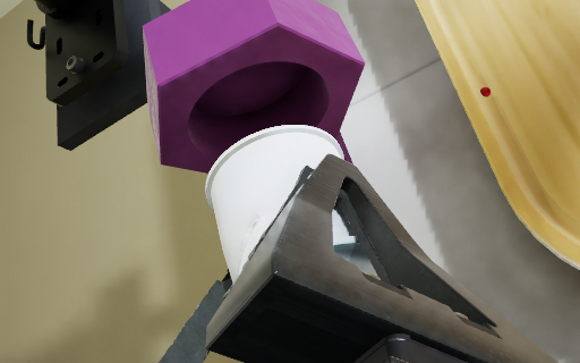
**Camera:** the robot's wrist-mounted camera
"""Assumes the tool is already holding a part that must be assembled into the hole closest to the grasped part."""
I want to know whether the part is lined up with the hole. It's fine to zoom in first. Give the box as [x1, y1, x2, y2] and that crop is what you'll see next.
[140, 20, 410, 290]
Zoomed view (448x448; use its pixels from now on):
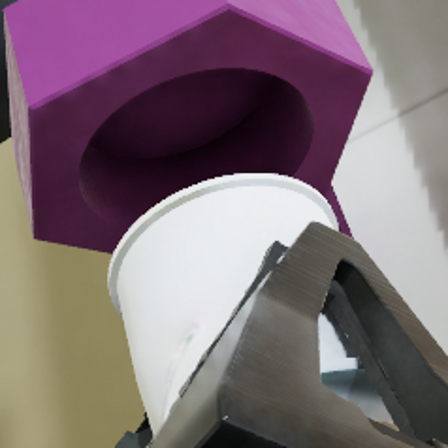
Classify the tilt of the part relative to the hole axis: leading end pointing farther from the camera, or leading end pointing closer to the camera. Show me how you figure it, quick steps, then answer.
Leading end at (224, 260)
10 mm back along its center line: (238, 297)
If it were straight, that would be at (239, 300)
The difference has a component of 3.2 px closer to the camera
At about 2.39 px/mm, that's 3.2 / 2.39 = 1.3 mm
Its rear end leans asin(1.3 / 10) = 7° that way, so its leading end points farther from the camera
=> Farther
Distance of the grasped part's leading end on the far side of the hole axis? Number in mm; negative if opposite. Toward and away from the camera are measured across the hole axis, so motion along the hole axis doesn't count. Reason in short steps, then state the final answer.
Leading end at (224, 260), hole at (199, 159)
Gap along the axis ≈ 22.9 mm
Pushed straight in, it lands at (194, 176)
Its miss has a component of 13.9 px farther from the camera
Scale that way ≈ 2.82 px/mm
Offset = 13.9 / 2.82 = 4.9 mm
=> 4.9
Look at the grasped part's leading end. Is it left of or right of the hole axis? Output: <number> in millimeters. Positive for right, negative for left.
-2.4
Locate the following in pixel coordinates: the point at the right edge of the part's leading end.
(335, 218)
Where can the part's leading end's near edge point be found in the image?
(195, 182)
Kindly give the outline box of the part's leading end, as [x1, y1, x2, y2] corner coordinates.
[107, 172, 335, 335]
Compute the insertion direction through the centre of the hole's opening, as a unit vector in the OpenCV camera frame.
[-0.31, -0.81, 0.50]
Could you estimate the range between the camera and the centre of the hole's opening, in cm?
19.1 cm
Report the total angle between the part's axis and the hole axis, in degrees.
8
